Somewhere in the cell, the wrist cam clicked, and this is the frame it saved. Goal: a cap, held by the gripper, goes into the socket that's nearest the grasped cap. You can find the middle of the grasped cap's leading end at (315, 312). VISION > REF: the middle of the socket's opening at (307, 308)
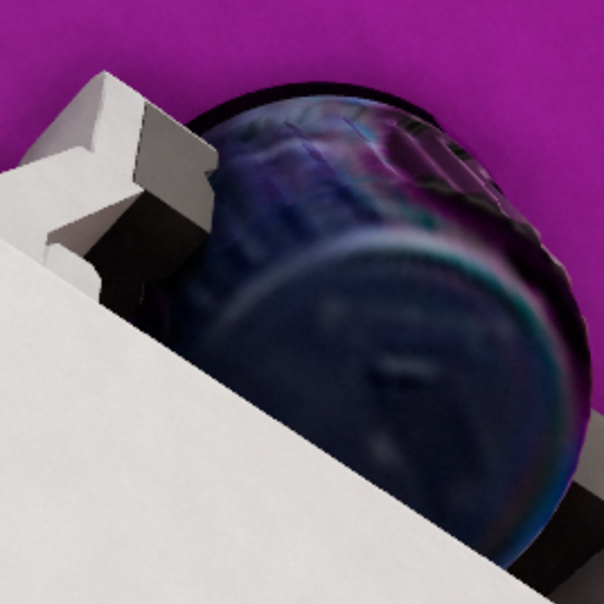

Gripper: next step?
It's lined up and straight, so guide it straight in.
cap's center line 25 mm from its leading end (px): (375, 404)
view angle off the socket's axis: 23°
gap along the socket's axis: 2.4 mm
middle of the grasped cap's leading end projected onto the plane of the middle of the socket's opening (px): (310, 304)
